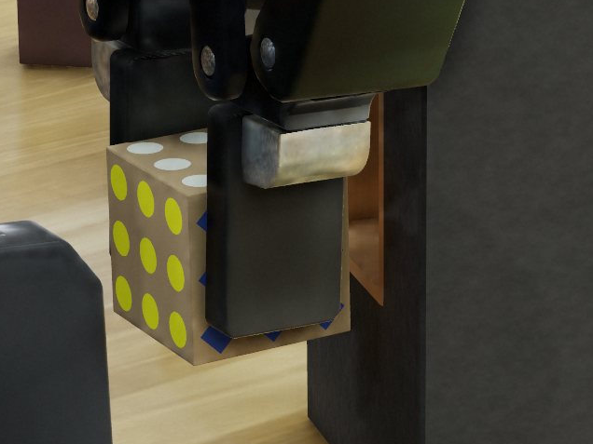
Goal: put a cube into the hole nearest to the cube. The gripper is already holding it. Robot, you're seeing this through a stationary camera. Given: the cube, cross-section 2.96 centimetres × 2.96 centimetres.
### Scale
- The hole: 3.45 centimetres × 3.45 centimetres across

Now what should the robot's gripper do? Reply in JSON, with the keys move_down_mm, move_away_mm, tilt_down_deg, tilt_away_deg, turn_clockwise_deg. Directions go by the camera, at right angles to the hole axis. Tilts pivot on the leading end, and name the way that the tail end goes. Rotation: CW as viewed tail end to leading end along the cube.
{"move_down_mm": -9.7, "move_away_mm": 7.7, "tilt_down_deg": -5, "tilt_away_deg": 12, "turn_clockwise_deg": 0}
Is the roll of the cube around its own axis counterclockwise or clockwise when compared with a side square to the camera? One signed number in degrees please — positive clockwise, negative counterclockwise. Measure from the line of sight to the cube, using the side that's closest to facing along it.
22
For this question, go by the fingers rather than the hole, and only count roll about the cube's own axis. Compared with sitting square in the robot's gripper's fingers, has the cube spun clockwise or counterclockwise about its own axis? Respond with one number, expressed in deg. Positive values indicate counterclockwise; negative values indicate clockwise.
0
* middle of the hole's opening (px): (348, 160)
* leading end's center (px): (306, 222)
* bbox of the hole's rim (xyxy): [318, 35, 378, 289]
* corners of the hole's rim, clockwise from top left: (318, 35), (378, 91), (378, 289), (319, 224)
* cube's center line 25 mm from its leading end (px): (173, 250)
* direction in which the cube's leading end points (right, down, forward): [0.85, -0.20, 0.49]
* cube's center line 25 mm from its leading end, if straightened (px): (161, 237)
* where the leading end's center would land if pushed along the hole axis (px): (366, 216)
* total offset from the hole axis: 12 mm
